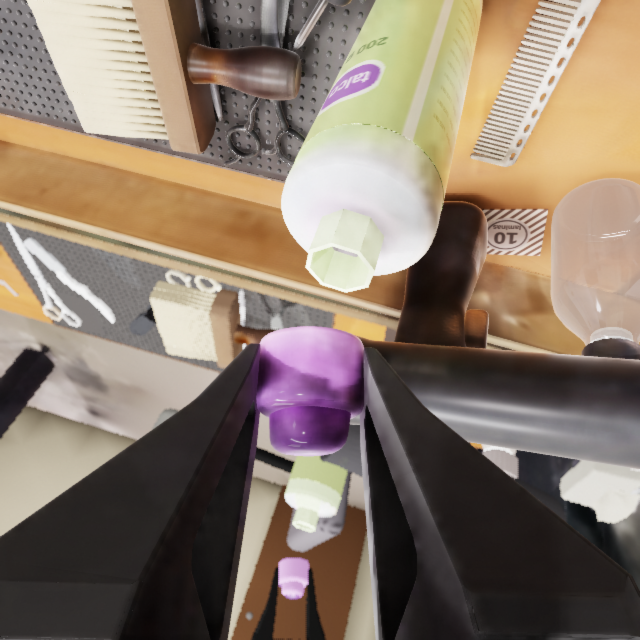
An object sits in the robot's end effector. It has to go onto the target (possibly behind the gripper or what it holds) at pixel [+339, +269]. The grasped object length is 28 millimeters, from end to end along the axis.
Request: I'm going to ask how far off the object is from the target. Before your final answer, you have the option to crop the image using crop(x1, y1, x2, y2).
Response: crop(150, 90, 500, 440)
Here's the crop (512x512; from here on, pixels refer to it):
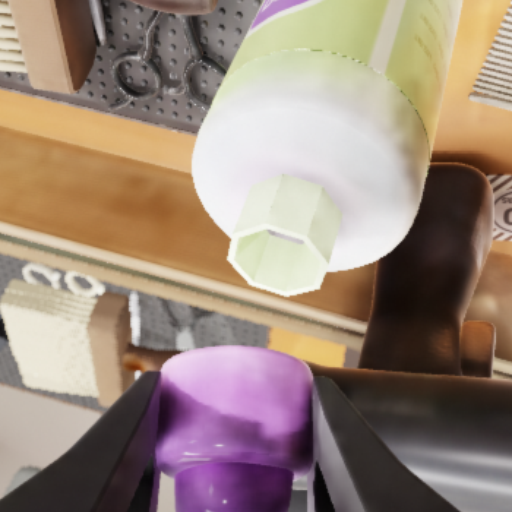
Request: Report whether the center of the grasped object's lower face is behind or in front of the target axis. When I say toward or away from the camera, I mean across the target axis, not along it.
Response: In front
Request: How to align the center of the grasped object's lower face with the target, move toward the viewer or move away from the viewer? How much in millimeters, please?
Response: 4.4 mm away
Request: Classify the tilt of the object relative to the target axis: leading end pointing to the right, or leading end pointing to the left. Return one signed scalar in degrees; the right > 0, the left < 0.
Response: -17
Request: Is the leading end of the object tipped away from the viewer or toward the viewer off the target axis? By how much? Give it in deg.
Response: 9° toward
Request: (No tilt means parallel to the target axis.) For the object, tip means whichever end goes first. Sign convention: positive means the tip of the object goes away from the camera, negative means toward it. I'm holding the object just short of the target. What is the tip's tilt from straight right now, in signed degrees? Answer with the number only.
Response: -9
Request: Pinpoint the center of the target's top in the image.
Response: (276,262)
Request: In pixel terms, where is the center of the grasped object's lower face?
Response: (236,372)
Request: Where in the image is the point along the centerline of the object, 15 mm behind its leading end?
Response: (234,454)
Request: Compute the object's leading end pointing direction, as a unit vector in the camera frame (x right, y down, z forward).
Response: [0.01, -0.92, 0.39]
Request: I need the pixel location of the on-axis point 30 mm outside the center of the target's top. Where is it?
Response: (235,380)
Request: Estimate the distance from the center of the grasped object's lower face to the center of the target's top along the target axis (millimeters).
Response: 30.8
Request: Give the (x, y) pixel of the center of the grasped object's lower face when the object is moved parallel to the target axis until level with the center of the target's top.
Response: (279,248)
